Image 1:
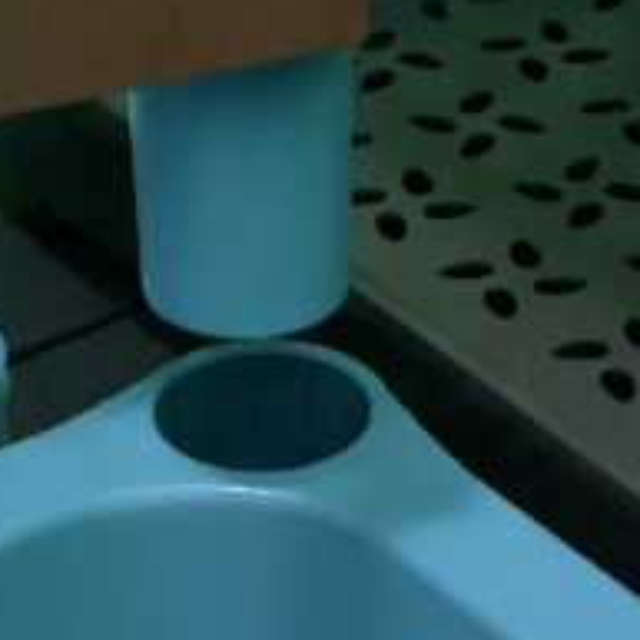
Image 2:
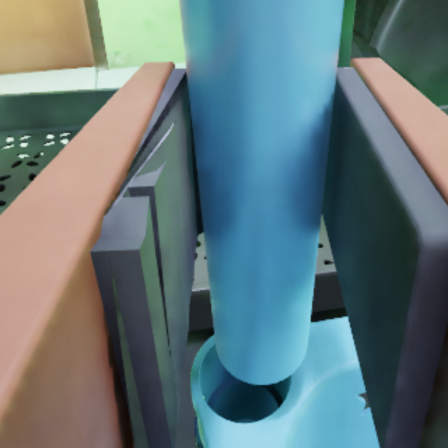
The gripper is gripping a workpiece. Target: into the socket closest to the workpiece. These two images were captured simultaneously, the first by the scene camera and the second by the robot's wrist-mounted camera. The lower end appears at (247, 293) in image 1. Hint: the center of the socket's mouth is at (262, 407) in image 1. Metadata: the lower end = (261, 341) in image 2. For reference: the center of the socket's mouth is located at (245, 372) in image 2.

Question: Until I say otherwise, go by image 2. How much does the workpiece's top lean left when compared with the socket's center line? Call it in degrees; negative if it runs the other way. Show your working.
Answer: Lower end at (261, 341)
50 mm back along its center line: (261, 113)
If it were straight, that would be at (267, 114)
The difference has a component of 6.0 px left
At about 7.25 px/mm, that's 6.0 / 7.25 = 0.8 mm
Its top leans asin(0.8 / 50) = 1° that way, so its lower end points right
Answer: +1

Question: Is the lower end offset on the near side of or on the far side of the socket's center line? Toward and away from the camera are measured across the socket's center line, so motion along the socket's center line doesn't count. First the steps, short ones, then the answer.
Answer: Image 2: lower end at (261, 341), socket at (245, 372)
Image 1: lower end at (247, 293), socket at (262, 407)
Let g be the gap along the axis, d the offset away from image 2's camera, and s the offset to the right in image 2
s ≈ 3.2 mm
In image 2 it looks 5.0 mm out along the axis: 0.51 g + 0.86 d - 0.02 s = 5.0
In image 1 it looks 9.6 mm out along the axis: 0.83 g + 0.22 d - 0.51 s = 9.6
Solving: g = 14.2 mm, d = -2.5 mm
Answer: Near side

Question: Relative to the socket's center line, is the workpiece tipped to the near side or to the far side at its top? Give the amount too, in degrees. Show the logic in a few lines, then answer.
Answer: Lower end at (261, 341)
50 mm back along its center line: (261, 113)
If it were straight, that would be at (267, 114)
The difference has a component of 0.9 px to the far side
At about 3.51 px/mm, that's 0.9 / 3.51 = 0.3 mm
Its top leans asin(0.3 / 50) = 0° that way
Answer: 0°
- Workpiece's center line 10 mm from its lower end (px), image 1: (243, 188)
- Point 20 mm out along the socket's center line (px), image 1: (257, 210)
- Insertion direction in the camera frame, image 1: [0.00, 0.78, 0.63]
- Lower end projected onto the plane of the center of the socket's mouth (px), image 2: (260, 384)
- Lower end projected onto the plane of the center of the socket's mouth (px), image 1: (251, 432)
